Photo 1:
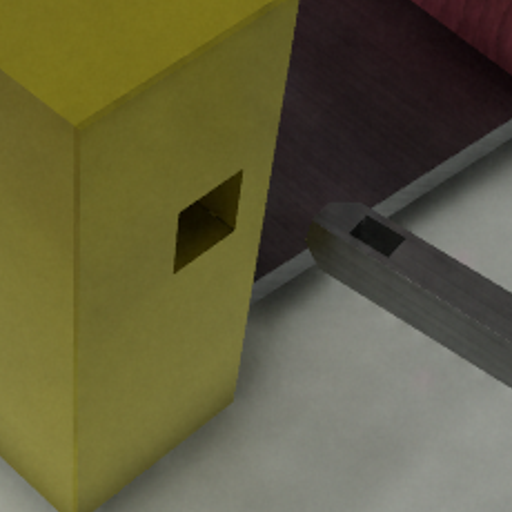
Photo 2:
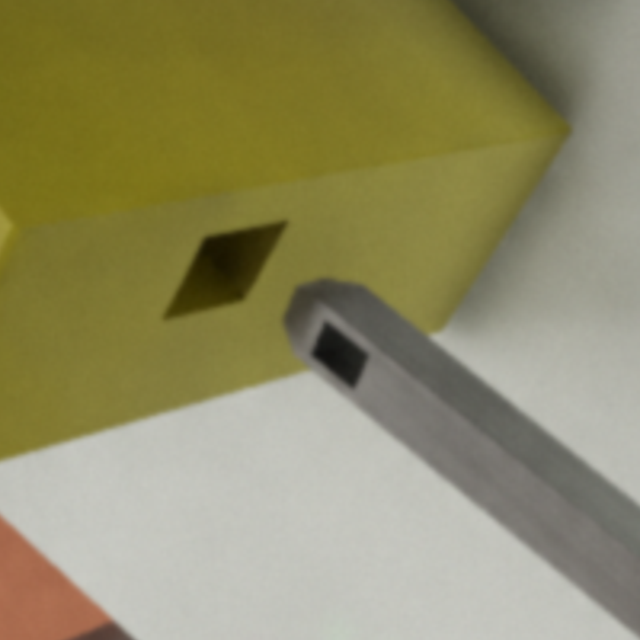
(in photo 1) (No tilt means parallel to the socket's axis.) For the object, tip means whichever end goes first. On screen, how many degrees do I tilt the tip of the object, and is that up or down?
5°, up
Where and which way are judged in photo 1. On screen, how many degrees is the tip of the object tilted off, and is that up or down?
5°, down
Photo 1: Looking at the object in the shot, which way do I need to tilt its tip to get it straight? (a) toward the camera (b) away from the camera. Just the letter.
b
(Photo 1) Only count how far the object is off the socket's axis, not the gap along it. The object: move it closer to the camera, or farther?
Closer
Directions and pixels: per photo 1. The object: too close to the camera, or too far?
Too far
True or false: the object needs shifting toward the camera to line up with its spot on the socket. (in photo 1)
True
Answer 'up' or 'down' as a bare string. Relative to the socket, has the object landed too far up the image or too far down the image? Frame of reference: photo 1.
up
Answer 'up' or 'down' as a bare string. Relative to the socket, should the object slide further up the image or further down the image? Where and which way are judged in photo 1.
down
